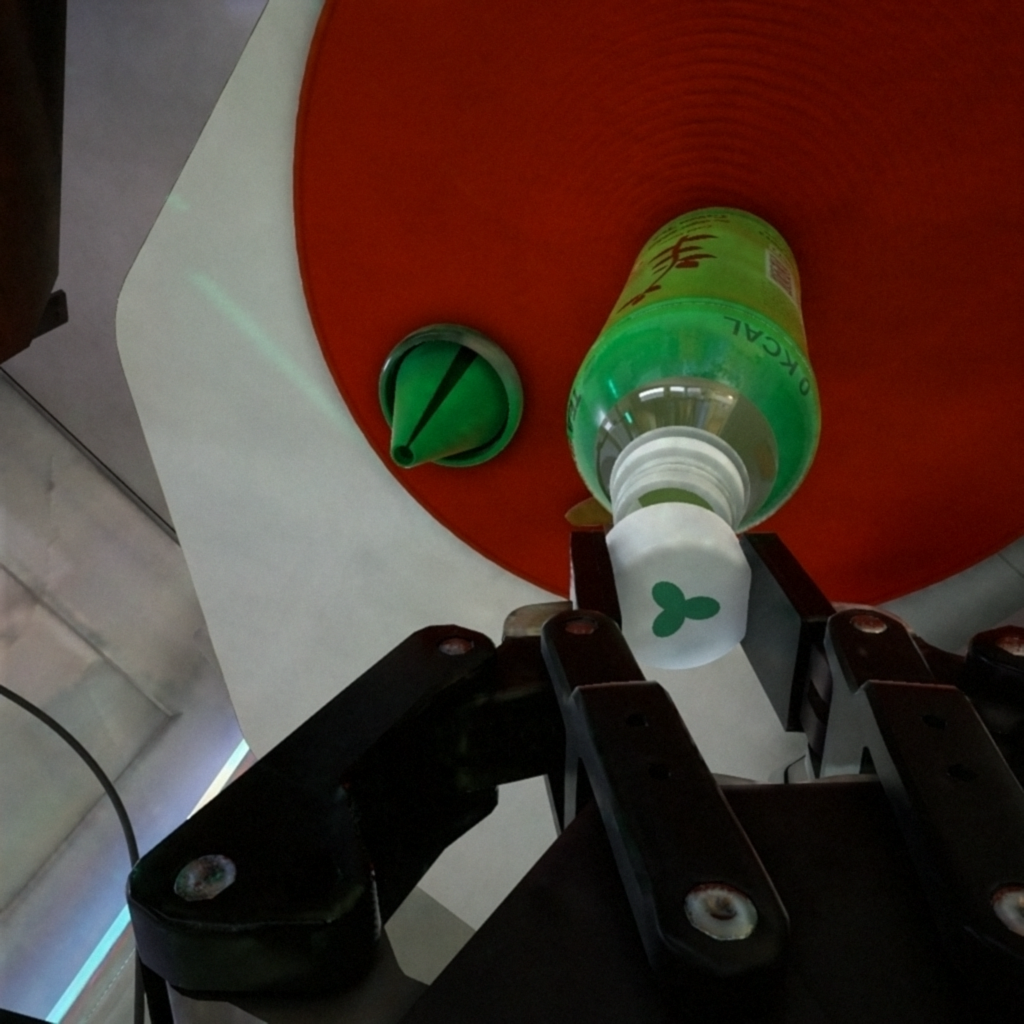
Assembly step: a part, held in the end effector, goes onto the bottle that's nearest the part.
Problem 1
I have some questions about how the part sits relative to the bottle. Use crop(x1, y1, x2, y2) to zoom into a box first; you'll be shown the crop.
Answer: crop(570, 430, 830, 690)
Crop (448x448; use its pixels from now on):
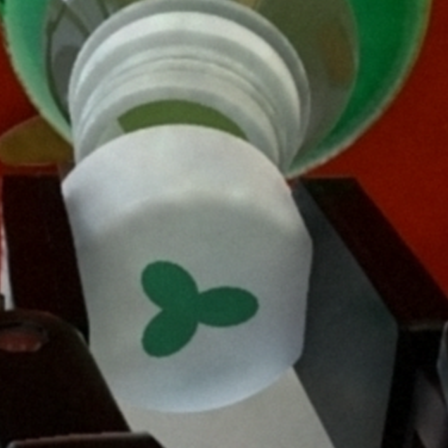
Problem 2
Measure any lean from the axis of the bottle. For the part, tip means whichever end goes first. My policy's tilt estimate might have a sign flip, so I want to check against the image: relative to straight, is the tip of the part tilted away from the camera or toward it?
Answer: The tip is tilted away from the camera.
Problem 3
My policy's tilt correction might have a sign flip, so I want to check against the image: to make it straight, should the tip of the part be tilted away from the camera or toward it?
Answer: The tip should be tilted toward the camera.
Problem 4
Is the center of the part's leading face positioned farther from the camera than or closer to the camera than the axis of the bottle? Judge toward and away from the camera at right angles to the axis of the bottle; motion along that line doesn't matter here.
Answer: farther
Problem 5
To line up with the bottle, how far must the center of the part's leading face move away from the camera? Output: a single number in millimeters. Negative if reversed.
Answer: -2
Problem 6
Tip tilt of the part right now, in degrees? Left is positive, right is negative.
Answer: +13°
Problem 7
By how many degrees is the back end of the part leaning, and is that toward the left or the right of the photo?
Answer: 13°, toward the right.
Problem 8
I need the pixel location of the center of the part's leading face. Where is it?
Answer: (168, 233)
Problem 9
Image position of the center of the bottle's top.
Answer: (174, 173)
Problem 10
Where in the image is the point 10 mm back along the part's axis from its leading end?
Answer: (181, 277)
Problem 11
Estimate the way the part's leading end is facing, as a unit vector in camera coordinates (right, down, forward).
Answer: [0.01, -0.45, 0.89]
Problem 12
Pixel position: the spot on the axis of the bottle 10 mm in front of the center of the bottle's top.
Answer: (167, 215)
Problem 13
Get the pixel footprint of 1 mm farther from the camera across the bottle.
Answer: 6.7
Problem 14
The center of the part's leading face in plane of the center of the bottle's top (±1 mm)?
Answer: no
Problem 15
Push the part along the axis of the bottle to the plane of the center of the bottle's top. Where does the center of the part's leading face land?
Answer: (176, 184)
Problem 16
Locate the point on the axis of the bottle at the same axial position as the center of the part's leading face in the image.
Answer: (166, 222)
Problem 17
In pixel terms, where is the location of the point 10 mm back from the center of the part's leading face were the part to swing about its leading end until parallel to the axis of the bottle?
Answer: (160, 280)
